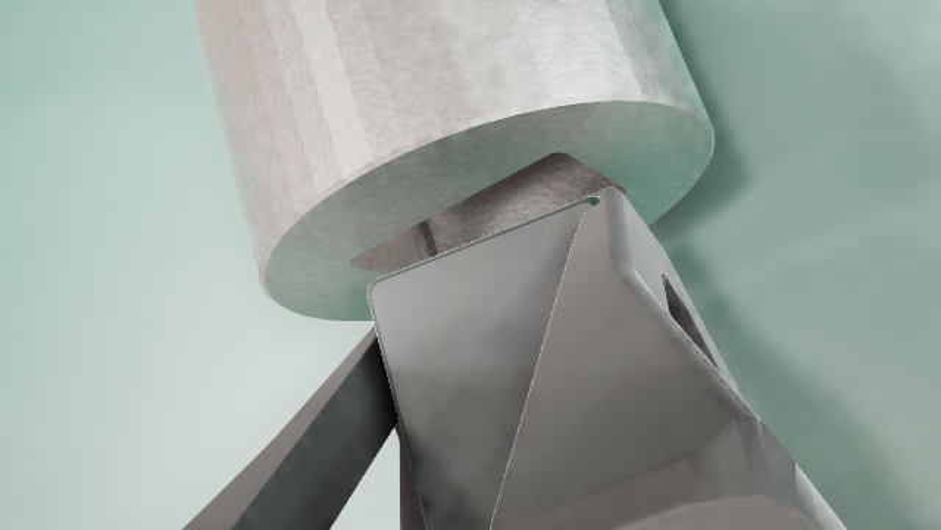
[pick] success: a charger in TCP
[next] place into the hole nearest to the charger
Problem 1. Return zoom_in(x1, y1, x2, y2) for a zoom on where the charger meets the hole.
zoom_in(230, 20, 700, 490)
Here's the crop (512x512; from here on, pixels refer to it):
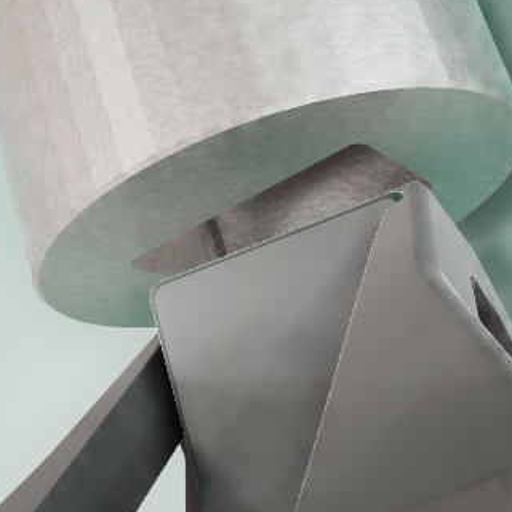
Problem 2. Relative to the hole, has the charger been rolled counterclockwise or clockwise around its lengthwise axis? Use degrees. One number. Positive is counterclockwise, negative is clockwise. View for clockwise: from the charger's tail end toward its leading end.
-10
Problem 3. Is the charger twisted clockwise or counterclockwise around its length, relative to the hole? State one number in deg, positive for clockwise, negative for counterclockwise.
10
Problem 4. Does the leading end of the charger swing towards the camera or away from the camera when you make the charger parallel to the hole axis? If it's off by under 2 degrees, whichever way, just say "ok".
ok
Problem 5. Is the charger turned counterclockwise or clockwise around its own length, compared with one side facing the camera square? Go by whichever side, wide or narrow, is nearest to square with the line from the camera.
Counterclockwise
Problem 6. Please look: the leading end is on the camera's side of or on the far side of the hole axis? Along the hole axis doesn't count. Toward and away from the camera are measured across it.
Camera's side
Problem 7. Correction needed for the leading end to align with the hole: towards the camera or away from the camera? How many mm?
Away, 2.6 mm
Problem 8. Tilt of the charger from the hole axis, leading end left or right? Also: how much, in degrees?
Right, 2 degrees
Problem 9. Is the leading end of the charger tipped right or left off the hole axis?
Right
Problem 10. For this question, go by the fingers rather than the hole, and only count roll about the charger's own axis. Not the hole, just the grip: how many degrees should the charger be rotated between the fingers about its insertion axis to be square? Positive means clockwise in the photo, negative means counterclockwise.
-10°
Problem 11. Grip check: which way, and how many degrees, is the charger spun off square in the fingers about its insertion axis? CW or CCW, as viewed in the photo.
CW 10°
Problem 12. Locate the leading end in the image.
(298, 258)
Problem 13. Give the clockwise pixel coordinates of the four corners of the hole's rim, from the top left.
(124, 264), (359, 140), (438, 188), (227, 293)
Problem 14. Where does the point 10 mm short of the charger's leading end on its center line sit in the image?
(321, 332)
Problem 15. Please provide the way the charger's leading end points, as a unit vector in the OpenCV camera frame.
[-0.27, -0.91, 0.32]
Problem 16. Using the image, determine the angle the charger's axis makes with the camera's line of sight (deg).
72 degrees
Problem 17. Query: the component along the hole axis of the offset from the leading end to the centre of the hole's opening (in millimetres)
5.7 mm
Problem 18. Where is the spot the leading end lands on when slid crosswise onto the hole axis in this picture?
(299, 265)
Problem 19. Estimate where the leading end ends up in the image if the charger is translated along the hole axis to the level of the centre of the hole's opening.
(285, 218)
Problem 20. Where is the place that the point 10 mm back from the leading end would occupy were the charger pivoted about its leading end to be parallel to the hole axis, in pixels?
(323, 331)
